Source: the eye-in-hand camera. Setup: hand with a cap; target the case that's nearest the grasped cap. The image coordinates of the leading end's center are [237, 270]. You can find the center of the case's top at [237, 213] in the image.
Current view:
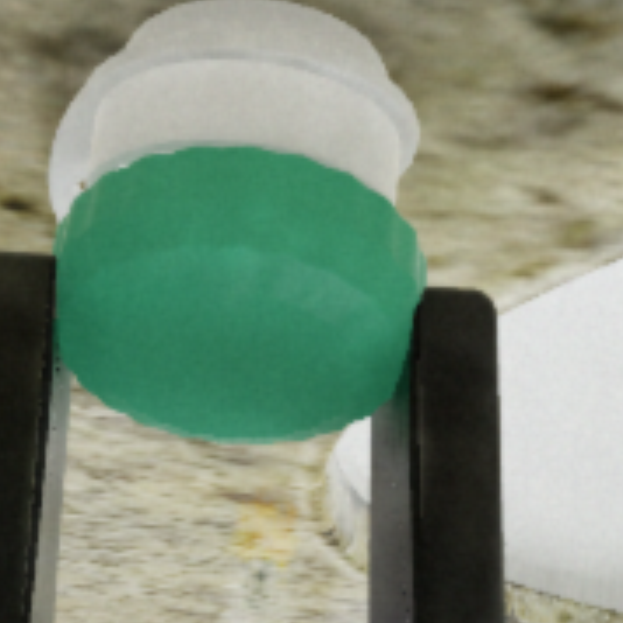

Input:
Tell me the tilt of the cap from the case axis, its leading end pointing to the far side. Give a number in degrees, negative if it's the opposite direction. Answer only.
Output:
15
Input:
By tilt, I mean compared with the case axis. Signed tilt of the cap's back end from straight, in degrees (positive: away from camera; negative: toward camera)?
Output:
-15°
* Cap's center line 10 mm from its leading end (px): [227, 366]
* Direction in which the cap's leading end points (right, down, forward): [0.13, -0.82, 0.56]
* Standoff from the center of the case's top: 0.0053 m
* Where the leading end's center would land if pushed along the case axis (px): [244, 213]
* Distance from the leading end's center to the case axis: 0.0007 m
